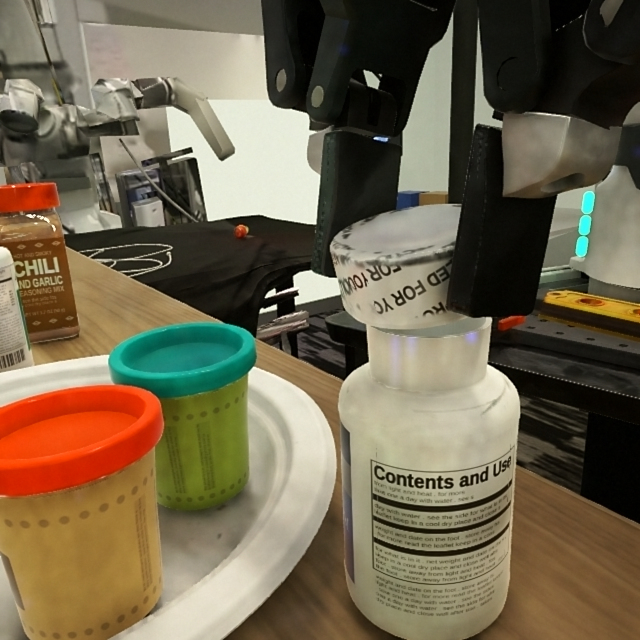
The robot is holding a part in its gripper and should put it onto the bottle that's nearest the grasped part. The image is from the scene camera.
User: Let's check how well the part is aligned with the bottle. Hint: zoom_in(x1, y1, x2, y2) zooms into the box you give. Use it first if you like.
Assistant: zoom_in(310, 190, 580, 460)
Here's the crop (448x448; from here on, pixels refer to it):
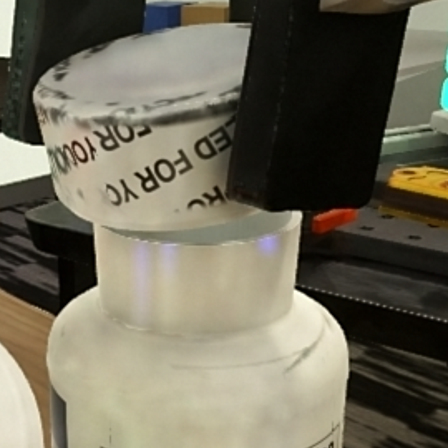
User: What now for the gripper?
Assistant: Swing the part's tail end 7° to the right and 9° away from the viewer, pivoting on its bottom. Move the part 1.5 mm to the right and 1.6 mm away from the viewer. Then guide it straight on.
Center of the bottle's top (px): (195, 211)
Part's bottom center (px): (185, 175)
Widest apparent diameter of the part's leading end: 263 px
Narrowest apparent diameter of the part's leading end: 105 px
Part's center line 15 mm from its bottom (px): (171, 79)
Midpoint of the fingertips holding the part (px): (168, 180)
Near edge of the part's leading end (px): (186, 235)
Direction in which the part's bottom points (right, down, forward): [0.20, 0.89, 0.42]
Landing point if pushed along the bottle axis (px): (184, 214)
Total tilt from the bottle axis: 12°
